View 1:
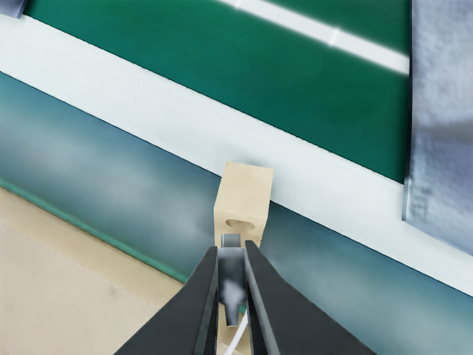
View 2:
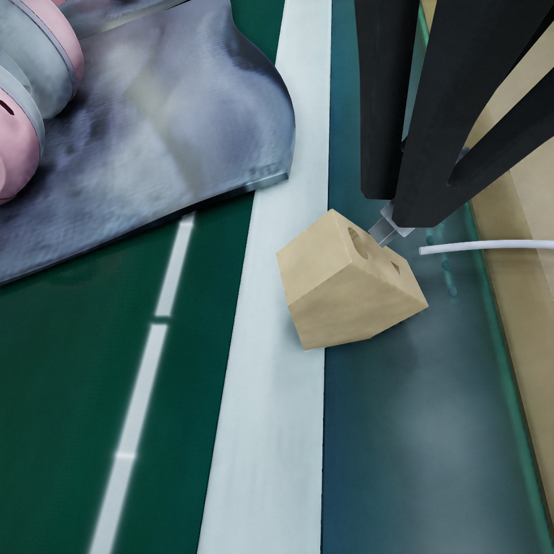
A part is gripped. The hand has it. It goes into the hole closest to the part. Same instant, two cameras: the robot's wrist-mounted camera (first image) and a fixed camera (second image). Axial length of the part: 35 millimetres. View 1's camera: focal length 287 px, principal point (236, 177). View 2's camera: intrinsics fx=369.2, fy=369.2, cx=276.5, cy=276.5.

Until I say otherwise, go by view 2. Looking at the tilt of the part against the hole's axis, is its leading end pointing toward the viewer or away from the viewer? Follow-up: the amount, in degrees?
toward, 9.2 degrees
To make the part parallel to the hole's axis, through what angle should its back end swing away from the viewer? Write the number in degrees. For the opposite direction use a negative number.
-9.2
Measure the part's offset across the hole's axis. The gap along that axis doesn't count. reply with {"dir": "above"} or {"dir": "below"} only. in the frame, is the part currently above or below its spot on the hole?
{"dir": "below"}
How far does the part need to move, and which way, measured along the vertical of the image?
2 mm toward the top
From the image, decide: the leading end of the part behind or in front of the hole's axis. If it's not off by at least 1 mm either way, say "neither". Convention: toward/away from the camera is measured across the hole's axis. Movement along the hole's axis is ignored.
in front
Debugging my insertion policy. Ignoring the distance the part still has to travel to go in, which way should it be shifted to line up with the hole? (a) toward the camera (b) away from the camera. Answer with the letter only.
b
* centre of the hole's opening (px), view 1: (240, 224)
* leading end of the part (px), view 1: (230, 234)
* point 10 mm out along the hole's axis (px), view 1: (236, 246)
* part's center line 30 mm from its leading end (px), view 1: (232, 312)
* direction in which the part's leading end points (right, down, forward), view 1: [-0.03, -0.83, 0.56]
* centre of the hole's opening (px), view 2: (358, 243)
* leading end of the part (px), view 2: (375, 239)
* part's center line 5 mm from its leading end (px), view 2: (387, 227)
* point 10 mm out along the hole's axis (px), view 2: (384, 224)
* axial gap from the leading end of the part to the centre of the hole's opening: 6 mm
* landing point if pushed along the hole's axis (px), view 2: (360, 249)
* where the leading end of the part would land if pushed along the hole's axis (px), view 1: (233, 222)
